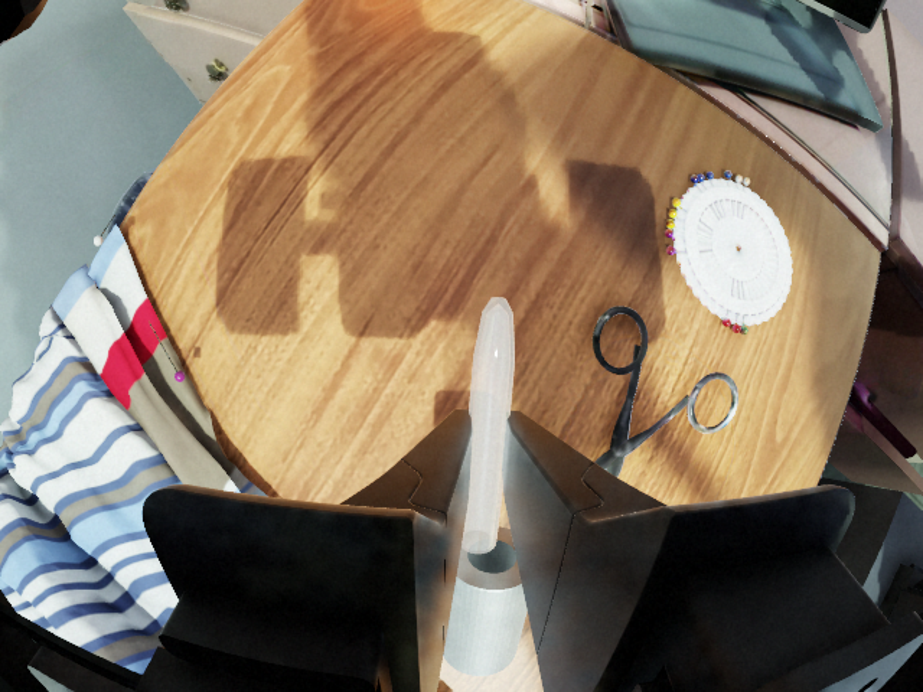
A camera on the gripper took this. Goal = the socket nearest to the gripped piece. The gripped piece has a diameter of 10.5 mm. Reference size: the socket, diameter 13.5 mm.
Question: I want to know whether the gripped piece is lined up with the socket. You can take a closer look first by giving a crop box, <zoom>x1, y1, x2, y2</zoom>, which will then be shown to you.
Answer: <zoom>390, 440, 610, 660</zoom>
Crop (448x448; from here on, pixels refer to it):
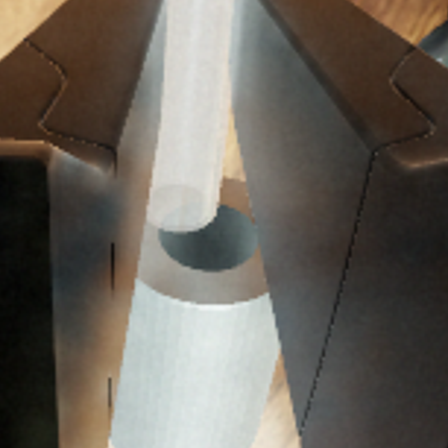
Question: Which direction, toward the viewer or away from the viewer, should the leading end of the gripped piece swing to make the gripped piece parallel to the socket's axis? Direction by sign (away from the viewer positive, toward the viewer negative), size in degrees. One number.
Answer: 0
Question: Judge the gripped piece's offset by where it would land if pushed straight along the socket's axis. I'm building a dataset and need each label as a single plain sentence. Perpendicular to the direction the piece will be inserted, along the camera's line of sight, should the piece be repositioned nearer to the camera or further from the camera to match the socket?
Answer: It should be repositioned nearer to the camera.
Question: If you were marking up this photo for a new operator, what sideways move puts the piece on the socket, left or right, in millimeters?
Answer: Right, 4.6 mm
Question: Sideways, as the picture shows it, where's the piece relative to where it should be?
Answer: Too far left
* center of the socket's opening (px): [208, 235]
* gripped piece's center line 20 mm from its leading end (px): [189, 91]
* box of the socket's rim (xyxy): [158, 202, 258, 271]
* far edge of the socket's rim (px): [212, 202]
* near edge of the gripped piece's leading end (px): [174, 231]
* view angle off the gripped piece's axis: 46°
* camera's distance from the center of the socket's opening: 12.9 cm
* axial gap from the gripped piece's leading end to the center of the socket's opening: 2.3 mm
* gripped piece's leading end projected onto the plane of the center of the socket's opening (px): [177, 216]
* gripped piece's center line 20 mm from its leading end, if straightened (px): [190, 91]
